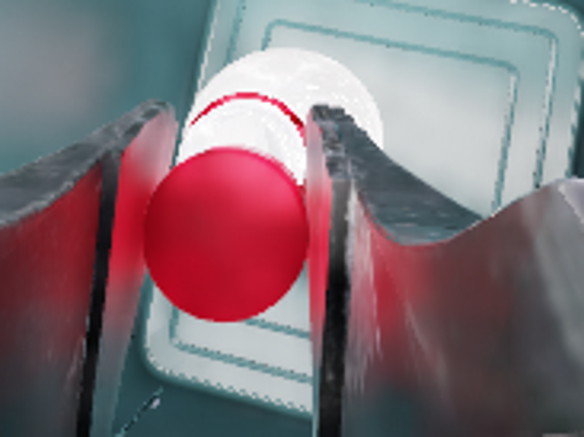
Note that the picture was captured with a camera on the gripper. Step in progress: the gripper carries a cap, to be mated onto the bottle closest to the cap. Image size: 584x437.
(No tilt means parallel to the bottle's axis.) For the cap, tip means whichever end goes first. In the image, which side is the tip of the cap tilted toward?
Left
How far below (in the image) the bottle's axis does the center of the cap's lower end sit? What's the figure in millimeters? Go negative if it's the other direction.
+11.1
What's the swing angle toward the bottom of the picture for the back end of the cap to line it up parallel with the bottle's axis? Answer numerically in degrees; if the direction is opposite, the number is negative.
+1
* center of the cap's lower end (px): (232, 223)
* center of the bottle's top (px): (233, 165)
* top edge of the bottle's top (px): (234, 106)
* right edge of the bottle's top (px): (291, 166)
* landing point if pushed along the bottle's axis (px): (236, 220)
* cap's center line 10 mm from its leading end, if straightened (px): (220, 232)
